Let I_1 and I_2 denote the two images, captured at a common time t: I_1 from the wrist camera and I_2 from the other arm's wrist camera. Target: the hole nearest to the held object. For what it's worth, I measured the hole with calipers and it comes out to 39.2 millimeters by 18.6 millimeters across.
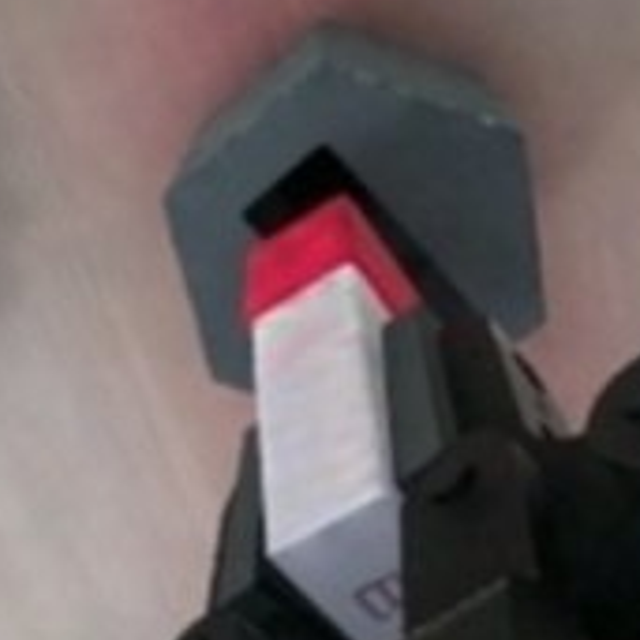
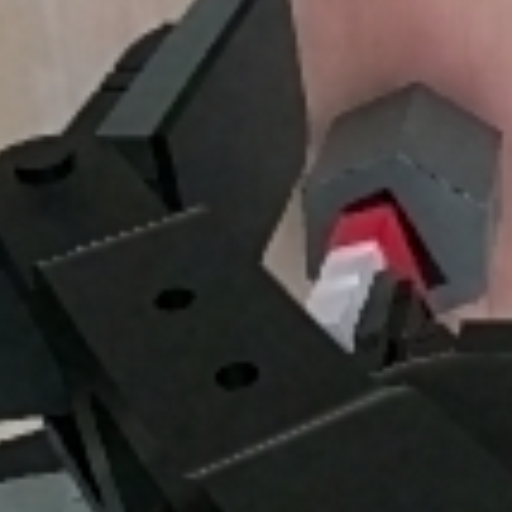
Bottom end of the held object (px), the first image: (364, 316)
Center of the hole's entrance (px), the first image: (360, 262)
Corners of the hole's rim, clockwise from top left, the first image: (237, 214), (324, 140), (476, 310), (392, 373)
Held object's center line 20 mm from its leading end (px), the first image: (375, 386)
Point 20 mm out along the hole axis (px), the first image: (363, 313)
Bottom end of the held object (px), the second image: (388, 262)
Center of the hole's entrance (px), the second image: (394, 245)
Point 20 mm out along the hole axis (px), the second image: (384, 279)
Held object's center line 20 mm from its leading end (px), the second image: (375, 295)
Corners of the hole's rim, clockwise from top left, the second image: (339, 206), (388, 186), (449, 282), (400, 301)
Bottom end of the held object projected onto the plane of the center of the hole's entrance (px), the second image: (395, 237)
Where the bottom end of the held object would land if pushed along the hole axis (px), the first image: (362, 279)
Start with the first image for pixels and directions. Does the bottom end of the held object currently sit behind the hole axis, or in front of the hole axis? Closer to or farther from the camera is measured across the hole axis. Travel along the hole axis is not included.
Behind
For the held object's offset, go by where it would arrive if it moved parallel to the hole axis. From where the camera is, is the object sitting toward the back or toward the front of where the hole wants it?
back
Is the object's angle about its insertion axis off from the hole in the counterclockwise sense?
No.
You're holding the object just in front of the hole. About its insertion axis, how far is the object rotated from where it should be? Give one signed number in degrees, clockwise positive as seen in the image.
+8°
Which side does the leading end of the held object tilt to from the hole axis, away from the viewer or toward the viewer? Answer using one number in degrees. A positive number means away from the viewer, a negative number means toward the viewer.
-3
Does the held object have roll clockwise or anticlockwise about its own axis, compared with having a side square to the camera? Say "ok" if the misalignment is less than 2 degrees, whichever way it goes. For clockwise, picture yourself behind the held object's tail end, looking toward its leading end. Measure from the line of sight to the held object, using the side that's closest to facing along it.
Anticlockwise
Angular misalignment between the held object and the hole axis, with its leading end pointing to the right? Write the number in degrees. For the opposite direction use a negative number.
-2
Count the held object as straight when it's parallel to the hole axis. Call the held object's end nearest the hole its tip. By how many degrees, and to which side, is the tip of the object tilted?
2° to the left
